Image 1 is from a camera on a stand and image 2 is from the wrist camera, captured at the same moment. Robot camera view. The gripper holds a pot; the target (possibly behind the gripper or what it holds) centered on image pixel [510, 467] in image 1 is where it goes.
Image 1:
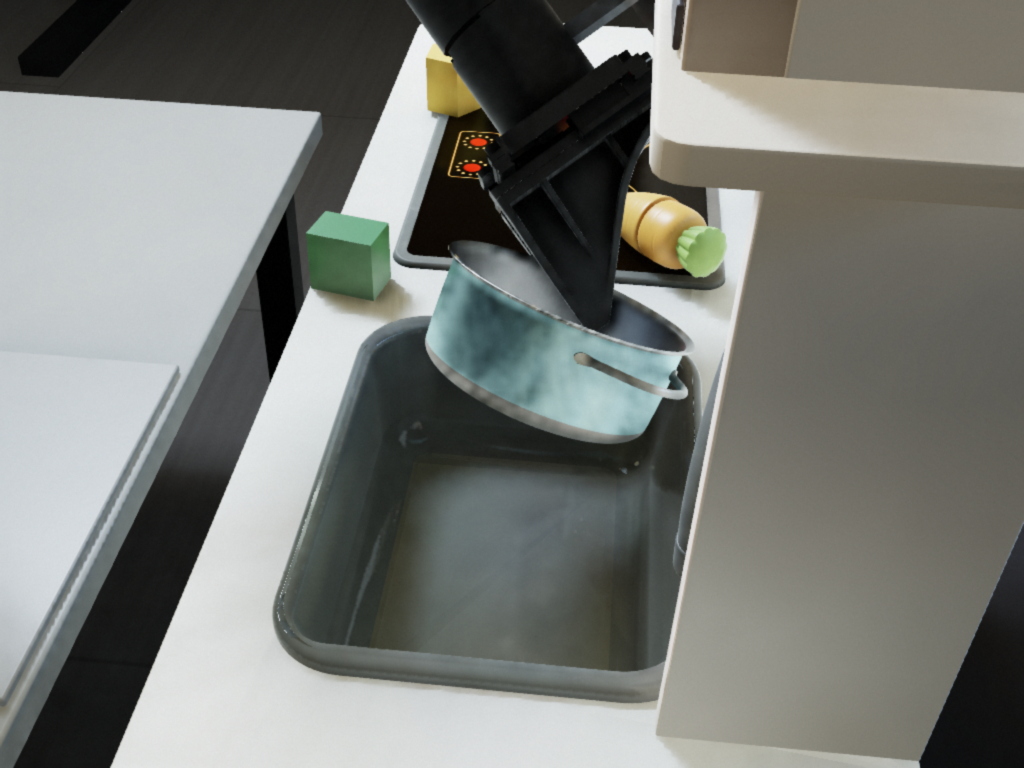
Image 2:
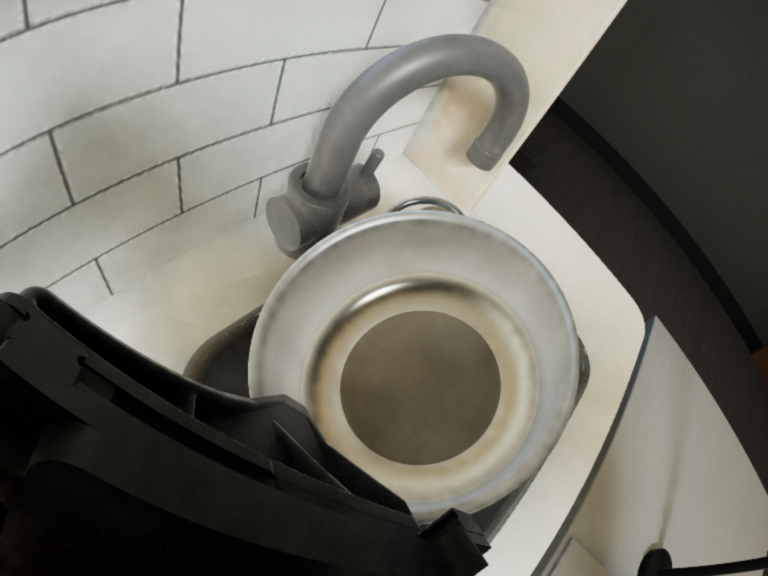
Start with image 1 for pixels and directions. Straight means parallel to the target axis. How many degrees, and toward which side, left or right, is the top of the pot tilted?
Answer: 20 degrees, right

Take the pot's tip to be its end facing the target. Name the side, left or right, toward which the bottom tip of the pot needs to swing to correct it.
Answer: right

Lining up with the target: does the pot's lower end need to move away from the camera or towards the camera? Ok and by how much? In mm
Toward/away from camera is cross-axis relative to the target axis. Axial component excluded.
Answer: 24 mm towards

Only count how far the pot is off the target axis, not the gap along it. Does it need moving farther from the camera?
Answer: No.

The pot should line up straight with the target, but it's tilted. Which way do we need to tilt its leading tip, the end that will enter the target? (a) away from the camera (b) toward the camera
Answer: a
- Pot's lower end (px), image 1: [529, 396]
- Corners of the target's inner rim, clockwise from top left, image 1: [377, 316], [686, 340], [696, 679], [271, 639]
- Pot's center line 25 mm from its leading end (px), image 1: [549, 348]
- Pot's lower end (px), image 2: [419, 384]
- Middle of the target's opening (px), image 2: [435, 377]
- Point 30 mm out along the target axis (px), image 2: [463, 358]
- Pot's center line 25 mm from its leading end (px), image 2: [414, 368]
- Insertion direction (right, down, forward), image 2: [-0.34, 0.49, 0.80]
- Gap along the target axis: 24 mm
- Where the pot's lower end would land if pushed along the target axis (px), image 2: [400, 396]
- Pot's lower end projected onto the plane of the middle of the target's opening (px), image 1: [527, 434]
